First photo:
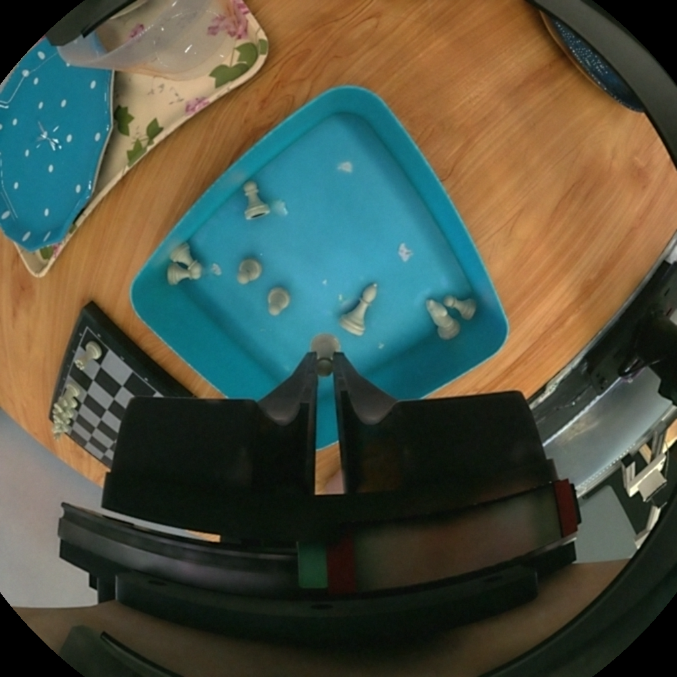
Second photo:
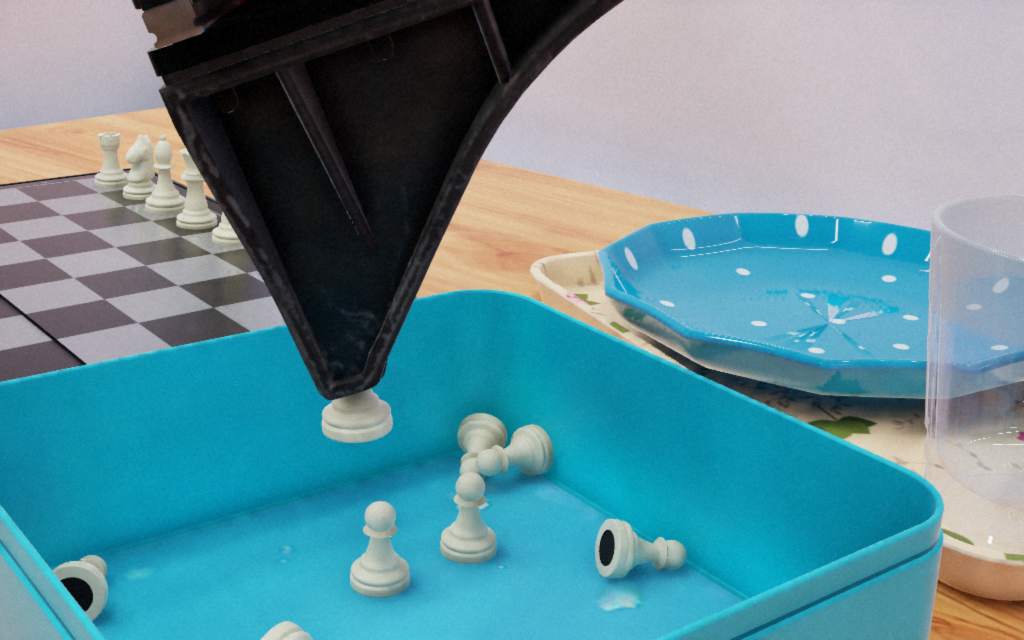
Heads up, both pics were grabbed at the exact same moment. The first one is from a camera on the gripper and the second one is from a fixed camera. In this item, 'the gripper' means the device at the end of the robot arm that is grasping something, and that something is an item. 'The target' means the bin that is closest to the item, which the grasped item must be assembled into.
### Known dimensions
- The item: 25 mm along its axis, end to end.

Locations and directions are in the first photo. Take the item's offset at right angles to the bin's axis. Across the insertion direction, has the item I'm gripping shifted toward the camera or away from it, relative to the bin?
It has shifted away from the camera.

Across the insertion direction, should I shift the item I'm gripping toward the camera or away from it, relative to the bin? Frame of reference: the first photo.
I should shift it toward the camera.

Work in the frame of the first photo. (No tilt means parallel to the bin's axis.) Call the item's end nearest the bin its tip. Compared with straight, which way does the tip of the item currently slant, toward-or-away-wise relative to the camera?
Toward the camera

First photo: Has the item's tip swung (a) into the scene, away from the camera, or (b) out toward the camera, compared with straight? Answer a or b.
b

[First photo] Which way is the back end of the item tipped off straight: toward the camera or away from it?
The back end is tipped away from the camera.

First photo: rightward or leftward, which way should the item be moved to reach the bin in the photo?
leftward
